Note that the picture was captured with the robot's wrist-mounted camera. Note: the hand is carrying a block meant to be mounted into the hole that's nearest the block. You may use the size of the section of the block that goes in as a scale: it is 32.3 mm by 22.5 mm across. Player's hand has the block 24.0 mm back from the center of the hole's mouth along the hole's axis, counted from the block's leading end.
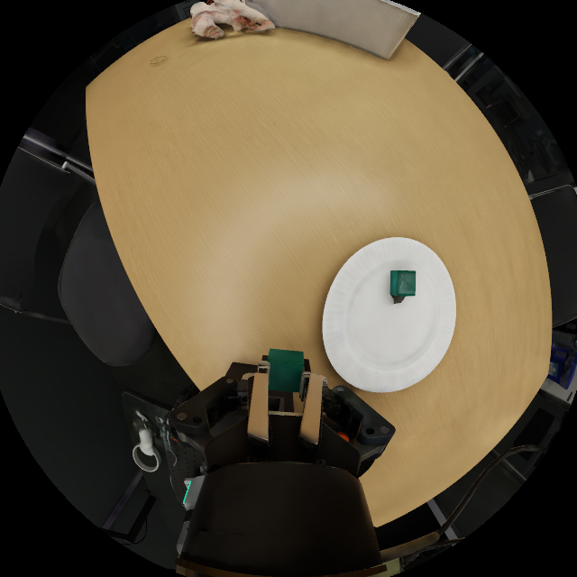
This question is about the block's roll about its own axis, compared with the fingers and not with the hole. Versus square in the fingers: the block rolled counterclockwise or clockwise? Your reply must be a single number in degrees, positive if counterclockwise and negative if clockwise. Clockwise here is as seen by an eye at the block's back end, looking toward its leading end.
-2.1
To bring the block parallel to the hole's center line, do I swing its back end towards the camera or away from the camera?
Away
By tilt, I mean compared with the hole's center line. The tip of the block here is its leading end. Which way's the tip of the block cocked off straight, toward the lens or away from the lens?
Away
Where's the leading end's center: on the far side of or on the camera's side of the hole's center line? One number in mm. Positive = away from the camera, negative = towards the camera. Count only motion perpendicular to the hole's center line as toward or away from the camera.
2.5
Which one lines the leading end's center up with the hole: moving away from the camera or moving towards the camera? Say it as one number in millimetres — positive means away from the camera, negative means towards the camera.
-2.5
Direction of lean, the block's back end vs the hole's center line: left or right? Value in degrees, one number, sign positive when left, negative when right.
1.3
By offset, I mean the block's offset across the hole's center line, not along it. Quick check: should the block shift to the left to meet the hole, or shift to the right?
It should shift to the left.
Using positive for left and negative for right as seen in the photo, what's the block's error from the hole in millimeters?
-17.1 mm
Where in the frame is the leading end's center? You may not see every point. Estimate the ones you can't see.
(283, 384)
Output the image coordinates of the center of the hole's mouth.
(263, 403)
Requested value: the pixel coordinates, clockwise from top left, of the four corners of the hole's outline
(249, 395), (280, 398), (280, 411), (246, 407)
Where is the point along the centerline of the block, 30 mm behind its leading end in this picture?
(285, 359)
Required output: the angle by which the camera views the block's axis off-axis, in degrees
50.1°
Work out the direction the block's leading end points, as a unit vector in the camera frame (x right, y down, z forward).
[-0.09, 0.97, 0.24]
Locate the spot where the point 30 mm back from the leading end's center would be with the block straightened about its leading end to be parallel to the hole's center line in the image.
(286, 357)
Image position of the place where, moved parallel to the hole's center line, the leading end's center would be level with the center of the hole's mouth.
(280, 403)
